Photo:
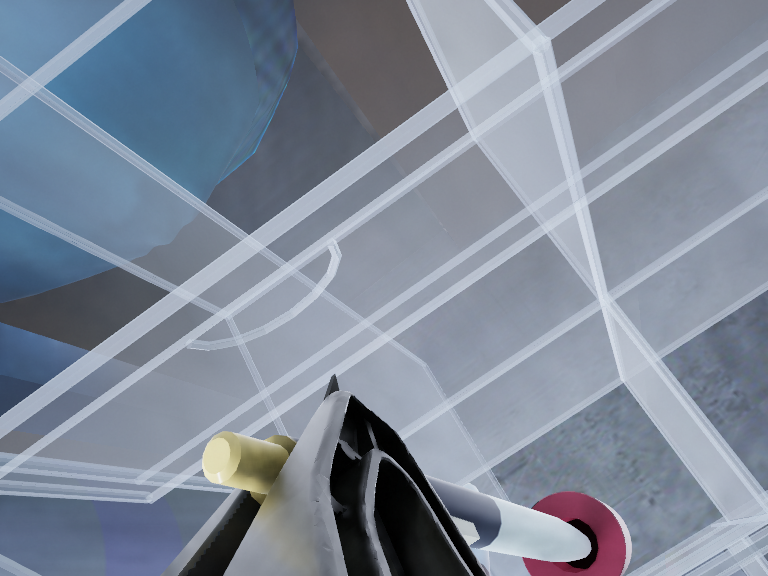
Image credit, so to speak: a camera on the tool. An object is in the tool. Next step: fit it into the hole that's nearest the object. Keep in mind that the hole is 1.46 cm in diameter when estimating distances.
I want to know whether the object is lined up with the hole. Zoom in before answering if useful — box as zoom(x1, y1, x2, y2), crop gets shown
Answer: zoom(510, 416, 670, 576)
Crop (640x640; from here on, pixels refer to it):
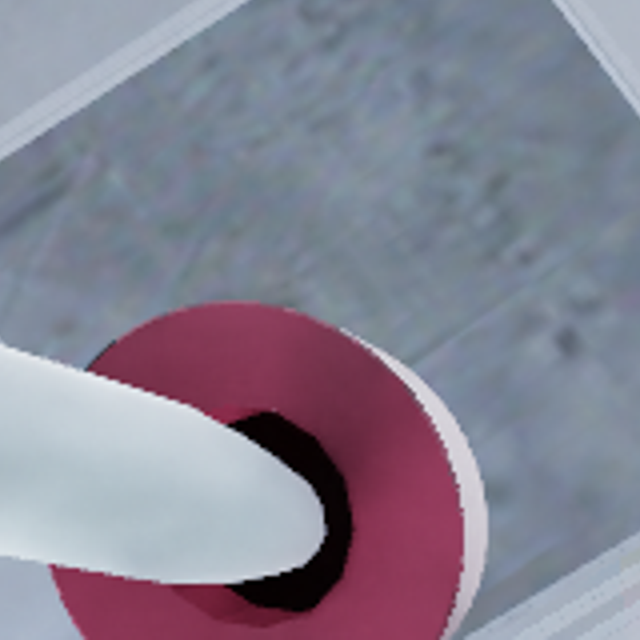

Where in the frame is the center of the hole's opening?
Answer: (245, 515)

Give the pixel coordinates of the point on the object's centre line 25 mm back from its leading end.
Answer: (187, 496)

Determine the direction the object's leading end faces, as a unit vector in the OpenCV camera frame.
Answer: [0.52, 0.36, 0.78]

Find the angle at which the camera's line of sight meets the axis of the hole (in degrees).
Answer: 6.4

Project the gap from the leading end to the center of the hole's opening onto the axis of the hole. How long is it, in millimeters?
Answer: Unclear when looking along the axis: about 0 to 4 mm. A side view would help.

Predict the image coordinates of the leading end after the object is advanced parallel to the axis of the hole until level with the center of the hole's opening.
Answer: (307, 527)

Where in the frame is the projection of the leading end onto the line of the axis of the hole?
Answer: (244, 515)

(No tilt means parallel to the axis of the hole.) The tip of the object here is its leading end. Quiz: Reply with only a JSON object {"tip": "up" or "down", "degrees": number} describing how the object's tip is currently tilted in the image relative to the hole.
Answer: {"tip": "down", "degrees": 5.0}

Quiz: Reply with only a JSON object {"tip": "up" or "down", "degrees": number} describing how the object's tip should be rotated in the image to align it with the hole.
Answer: {"tip": "up", "degrees": 5.0}

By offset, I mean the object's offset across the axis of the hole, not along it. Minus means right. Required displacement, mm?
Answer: 4.1 mm

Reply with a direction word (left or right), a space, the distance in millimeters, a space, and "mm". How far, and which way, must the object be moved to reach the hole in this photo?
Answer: left 4.1 mm

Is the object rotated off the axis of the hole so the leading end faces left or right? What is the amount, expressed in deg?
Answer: 11.1° right

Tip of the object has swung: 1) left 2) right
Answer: 2

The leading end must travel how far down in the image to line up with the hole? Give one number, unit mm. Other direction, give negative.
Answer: -0.8
